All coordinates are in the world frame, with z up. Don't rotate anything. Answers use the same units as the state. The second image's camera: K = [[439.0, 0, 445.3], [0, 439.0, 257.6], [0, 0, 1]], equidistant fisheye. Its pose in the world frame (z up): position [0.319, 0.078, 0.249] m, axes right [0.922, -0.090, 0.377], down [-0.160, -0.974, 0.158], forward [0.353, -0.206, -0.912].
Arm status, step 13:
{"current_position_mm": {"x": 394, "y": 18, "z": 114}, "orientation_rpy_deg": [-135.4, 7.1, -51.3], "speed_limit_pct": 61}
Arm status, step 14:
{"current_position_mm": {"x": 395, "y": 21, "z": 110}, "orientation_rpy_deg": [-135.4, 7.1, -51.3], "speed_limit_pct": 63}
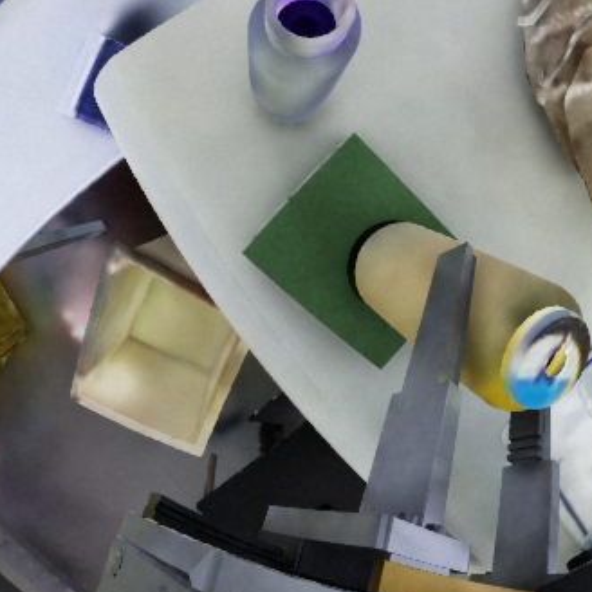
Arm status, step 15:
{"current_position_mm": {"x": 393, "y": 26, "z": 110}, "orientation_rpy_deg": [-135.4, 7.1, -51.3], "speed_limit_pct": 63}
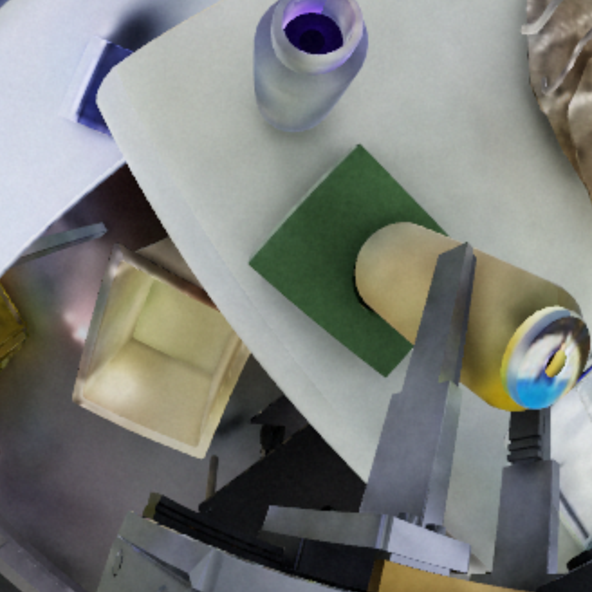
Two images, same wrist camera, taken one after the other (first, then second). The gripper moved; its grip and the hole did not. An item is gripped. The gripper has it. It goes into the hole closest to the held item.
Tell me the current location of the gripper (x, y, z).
{"x": 393, "y": 26, "z": 110}

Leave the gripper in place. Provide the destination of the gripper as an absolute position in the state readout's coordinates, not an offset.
{"x": 393, "y": 26, "z": 110}

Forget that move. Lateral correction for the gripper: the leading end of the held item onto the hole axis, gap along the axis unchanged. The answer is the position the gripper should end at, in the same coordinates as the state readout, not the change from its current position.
{"x": 394, "y": 20, "z": 110}

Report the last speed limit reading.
63%
